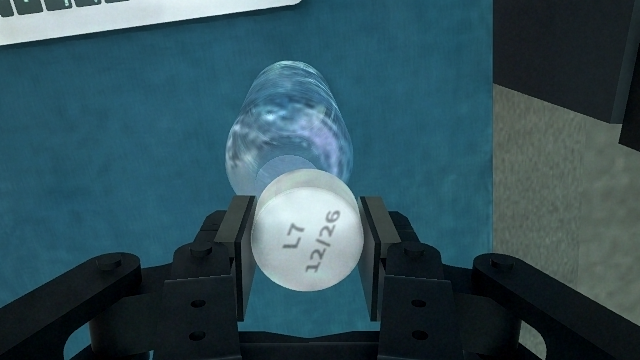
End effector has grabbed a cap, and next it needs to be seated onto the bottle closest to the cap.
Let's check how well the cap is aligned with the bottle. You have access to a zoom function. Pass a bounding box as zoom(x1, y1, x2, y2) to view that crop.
zoom(210, 130, 400, 320)
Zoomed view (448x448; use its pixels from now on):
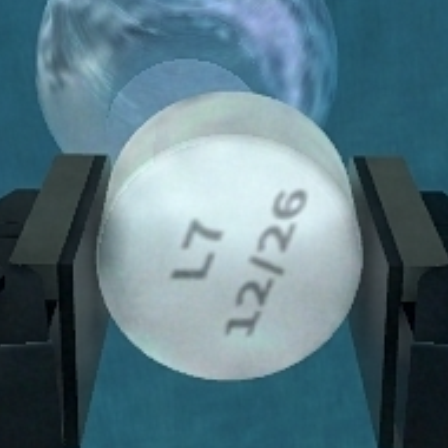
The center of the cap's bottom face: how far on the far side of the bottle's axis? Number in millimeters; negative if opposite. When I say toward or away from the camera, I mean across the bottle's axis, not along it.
-3
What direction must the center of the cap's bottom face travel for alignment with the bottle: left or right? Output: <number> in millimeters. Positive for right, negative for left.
-6
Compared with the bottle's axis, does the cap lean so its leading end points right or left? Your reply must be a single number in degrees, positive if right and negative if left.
1
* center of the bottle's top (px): (186, 137)
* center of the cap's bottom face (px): (229, 207)
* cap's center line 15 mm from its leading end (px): (230, 254)
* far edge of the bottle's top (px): (190, 213)
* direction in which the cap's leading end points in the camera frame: [-0.04, -0.30, 0.95]
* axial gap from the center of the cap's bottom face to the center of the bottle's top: 35 mm
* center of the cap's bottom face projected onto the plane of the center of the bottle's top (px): (221, 121)
